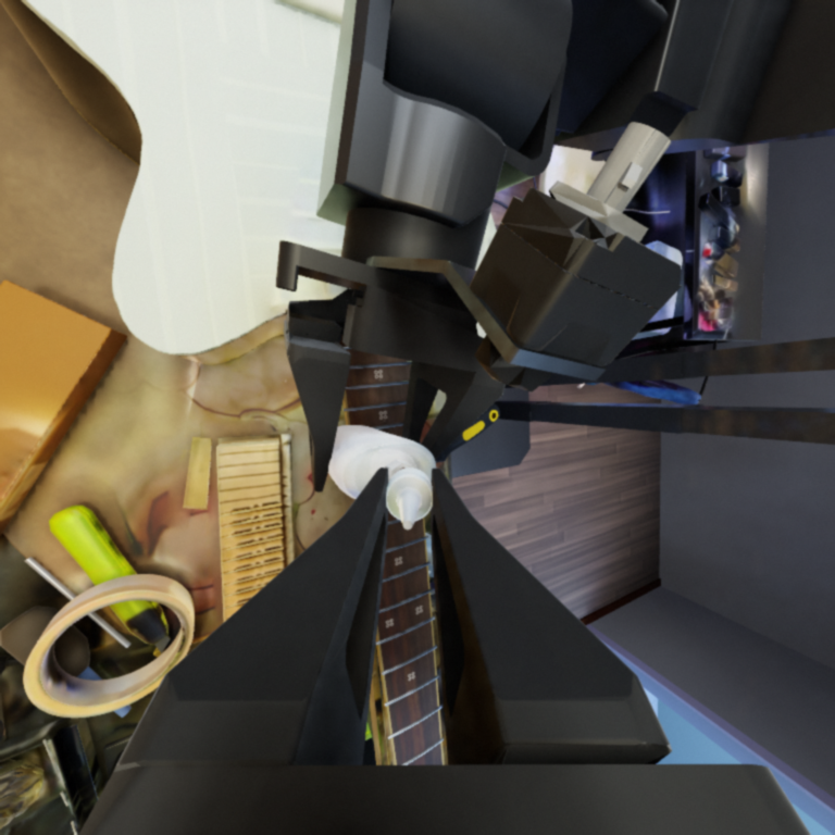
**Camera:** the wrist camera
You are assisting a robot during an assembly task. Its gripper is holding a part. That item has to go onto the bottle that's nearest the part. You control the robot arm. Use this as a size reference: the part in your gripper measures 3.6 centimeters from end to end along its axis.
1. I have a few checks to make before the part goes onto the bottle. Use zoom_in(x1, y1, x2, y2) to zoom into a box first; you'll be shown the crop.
zoom_in(360, 400, 530, 570)
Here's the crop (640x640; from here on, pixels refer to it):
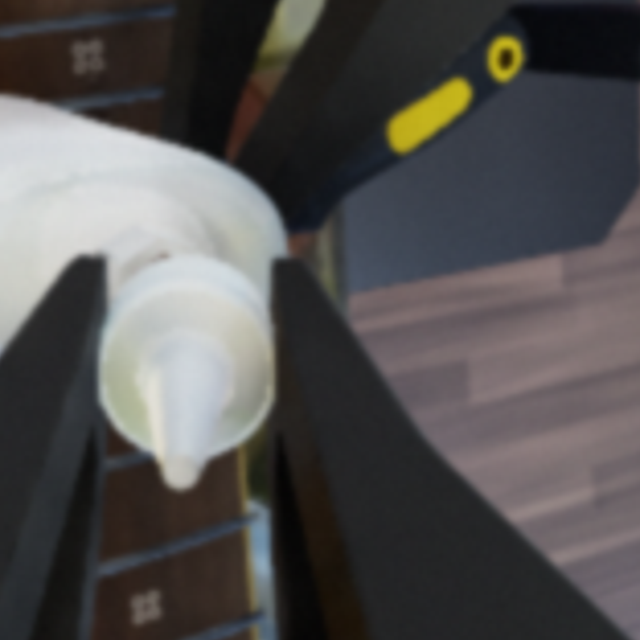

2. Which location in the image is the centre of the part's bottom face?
(188,340)

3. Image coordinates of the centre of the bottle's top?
(167,298)

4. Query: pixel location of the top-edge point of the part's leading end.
(188,254)

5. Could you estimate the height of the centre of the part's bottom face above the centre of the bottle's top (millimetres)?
6 mm

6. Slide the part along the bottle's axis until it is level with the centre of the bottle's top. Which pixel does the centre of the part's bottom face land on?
(164,324)

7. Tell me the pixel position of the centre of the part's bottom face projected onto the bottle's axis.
(191,313)

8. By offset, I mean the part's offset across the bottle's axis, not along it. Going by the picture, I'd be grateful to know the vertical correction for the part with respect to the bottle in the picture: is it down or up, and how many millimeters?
Up, 3 mm

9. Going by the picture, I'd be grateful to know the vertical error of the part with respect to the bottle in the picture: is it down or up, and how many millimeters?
Down, 3 mm

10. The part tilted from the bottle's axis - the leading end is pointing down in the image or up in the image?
Down

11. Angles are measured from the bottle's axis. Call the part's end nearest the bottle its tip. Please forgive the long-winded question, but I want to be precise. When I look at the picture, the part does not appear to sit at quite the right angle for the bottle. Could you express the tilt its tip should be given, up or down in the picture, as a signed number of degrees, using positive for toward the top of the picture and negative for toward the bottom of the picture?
+3°

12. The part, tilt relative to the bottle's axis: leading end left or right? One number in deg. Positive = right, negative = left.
24
